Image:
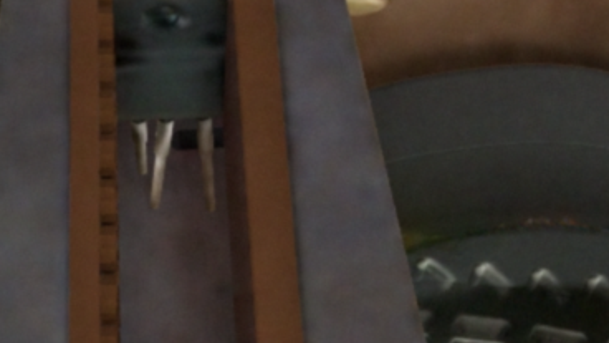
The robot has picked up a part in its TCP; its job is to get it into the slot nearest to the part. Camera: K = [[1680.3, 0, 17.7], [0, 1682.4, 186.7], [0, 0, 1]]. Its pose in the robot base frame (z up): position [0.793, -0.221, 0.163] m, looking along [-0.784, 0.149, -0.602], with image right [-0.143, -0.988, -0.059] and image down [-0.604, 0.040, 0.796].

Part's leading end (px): (183, 208)
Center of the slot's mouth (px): (210, 138)
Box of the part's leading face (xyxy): [150, 203, 214, 214]
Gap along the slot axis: 2 mm
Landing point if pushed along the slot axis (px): (184, 219)
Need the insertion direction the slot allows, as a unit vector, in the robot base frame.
[-1.00, -0.03, 0.00]
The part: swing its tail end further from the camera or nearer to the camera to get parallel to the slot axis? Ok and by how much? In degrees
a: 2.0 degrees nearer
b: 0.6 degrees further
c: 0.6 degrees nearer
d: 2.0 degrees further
d
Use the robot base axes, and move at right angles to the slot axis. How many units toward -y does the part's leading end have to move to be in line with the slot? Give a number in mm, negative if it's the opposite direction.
2
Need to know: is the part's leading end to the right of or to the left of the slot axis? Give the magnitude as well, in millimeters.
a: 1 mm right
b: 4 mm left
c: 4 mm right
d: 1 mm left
b
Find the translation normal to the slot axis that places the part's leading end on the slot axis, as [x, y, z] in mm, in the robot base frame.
[0.1, -2.5, -9.5]
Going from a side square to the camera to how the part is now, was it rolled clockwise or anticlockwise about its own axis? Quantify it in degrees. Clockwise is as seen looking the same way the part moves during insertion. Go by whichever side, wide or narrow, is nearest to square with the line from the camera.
Clockwise, 6.5 degrees
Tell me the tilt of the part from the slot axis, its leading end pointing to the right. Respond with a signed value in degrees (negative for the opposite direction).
-1.4
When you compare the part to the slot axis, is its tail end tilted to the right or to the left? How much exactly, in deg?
Right, 1.4 degrees
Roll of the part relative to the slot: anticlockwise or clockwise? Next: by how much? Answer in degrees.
Clockwise, 1.1 degrees
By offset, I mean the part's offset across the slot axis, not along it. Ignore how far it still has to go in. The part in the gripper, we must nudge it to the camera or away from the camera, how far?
Away from the camera, 9 mm.
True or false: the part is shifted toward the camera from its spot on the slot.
True
